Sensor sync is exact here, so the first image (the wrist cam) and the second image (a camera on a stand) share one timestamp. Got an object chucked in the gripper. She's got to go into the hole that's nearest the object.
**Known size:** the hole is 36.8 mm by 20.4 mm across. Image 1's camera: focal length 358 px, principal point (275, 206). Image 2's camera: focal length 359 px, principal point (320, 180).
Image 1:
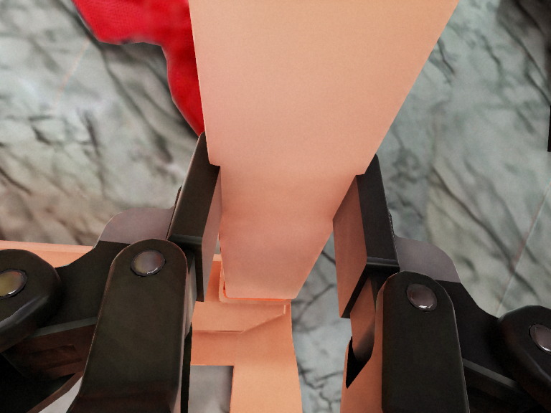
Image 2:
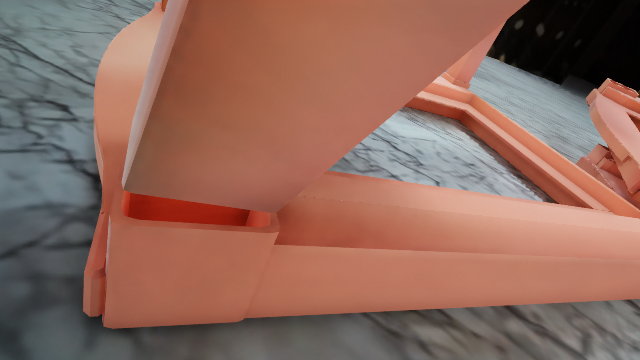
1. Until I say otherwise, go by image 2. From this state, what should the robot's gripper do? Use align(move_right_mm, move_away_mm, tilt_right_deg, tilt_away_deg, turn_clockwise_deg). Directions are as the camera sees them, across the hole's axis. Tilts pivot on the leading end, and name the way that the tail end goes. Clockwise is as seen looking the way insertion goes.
align(-0.3, 3.3, -11, 24, 1)
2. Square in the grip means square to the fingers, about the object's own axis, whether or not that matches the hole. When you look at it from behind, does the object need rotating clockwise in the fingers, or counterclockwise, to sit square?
clockwise
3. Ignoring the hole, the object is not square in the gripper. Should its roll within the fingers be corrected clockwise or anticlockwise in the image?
Clockwise
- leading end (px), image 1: (261, 279)
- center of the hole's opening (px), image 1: (257, 281)
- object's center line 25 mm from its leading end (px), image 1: (264, 263)
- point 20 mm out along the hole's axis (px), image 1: (262, 288)
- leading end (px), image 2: (210, 166)
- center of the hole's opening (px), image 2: (201, 197)
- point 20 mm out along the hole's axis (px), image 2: (216, 133)
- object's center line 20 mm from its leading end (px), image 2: (241, 120)
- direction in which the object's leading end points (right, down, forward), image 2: [-0.54, 0.44, 0.72]
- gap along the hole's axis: 13 mm
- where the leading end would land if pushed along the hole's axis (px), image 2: (200, 206)
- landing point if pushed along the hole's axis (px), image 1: (258, 275)
